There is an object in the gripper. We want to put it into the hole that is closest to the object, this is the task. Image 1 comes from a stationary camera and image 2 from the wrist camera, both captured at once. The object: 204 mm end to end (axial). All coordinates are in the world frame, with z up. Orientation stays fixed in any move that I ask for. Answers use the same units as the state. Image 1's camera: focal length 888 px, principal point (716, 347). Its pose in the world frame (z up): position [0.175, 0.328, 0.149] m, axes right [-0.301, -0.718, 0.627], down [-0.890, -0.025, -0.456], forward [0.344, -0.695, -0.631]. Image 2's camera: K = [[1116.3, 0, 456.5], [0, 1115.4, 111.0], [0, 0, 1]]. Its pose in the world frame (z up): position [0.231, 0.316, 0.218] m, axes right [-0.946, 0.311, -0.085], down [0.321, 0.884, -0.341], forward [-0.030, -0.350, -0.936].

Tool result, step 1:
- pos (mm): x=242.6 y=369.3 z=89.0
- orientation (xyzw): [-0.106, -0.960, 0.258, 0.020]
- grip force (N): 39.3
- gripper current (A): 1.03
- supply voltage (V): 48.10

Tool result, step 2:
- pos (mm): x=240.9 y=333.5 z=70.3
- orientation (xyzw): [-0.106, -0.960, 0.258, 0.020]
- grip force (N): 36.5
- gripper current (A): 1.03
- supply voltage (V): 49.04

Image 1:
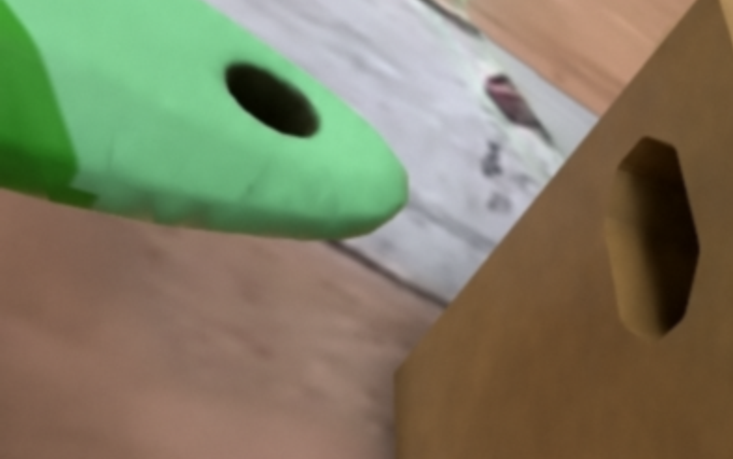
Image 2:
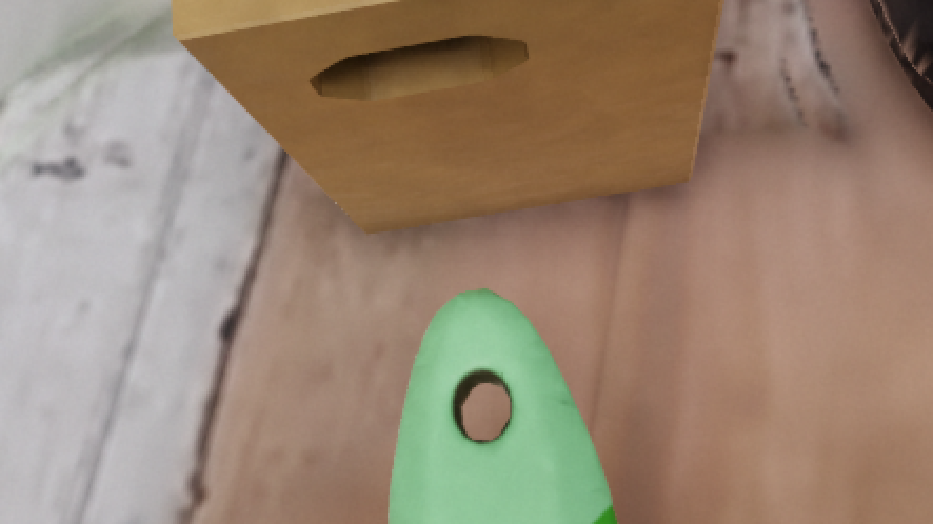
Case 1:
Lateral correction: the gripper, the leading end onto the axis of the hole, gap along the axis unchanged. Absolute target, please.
x=243.8 y=332.9 z=73.8
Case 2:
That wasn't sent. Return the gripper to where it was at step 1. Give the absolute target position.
x=242.6 y=369.3 z=89.0
